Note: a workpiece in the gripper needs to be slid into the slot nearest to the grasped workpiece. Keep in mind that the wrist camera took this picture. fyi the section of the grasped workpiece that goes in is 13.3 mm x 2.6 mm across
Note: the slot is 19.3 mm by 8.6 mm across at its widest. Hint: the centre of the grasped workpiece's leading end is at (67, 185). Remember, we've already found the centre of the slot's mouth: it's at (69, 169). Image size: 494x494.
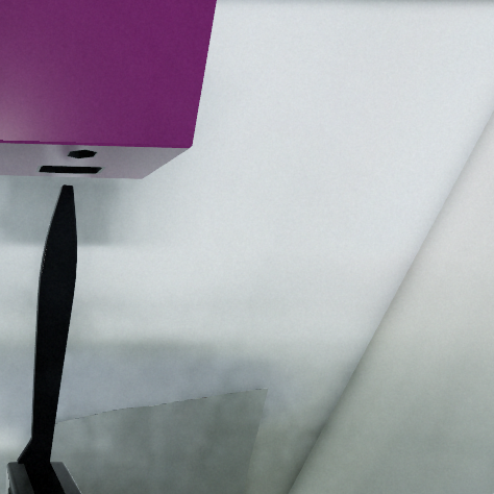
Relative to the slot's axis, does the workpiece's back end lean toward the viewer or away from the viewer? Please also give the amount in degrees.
Toward, 1 degree

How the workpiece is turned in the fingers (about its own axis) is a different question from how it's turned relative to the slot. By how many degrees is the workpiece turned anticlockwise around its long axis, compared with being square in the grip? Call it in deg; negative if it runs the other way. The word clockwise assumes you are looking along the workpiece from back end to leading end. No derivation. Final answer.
-11

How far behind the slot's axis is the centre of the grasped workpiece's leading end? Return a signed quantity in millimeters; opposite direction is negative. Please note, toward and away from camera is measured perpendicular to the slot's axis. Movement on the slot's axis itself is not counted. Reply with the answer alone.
0

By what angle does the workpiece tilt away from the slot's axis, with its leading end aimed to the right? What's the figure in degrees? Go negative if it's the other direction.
1

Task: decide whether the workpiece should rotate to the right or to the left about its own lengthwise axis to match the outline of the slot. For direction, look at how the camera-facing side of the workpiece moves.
Left

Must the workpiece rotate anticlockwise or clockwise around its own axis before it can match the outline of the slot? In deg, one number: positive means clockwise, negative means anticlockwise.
-13

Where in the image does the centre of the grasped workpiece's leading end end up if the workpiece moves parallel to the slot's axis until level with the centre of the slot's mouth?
(68, 170)
